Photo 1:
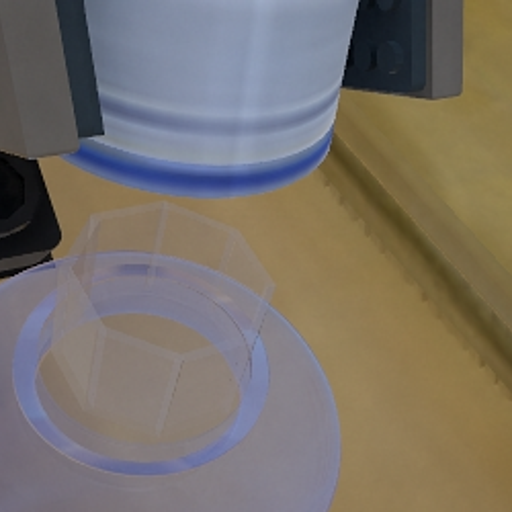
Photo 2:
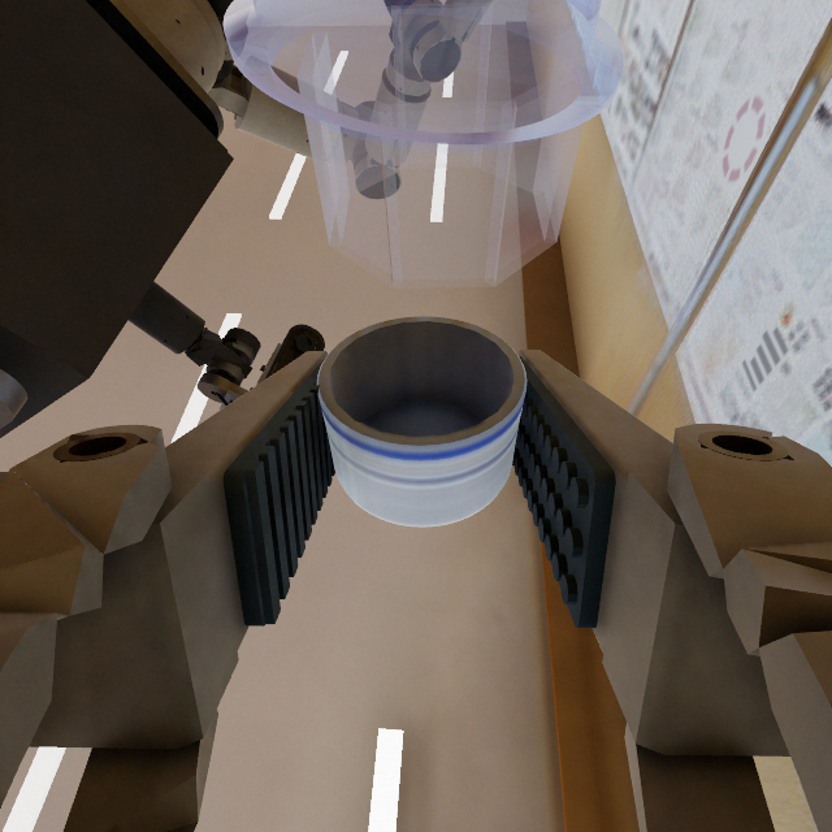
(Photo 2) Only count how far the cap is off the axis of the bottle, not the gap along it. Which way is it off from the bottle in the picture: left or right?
Left
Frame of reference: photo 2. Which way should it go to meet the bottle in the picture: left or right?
Right
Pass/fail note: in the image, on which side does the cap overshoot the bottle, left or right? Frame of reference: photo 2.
Left
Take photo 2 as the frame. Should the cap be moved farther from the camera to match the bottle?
Yes
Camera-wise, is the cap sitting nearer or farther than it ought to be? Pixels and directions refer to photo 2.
nearer
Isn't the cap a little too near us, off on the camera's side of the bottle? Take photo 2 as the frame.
Yes
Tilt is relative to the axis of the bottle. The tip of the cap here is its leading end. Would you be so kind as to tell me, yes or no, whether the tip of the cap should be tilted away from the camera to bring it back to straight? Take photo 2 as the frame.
No
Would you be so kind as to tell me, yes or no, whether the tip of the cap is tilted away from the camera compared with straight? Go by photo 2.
Yes
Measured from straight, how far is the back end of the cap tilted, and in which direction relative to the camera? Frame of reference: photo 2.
11°, toward the camera
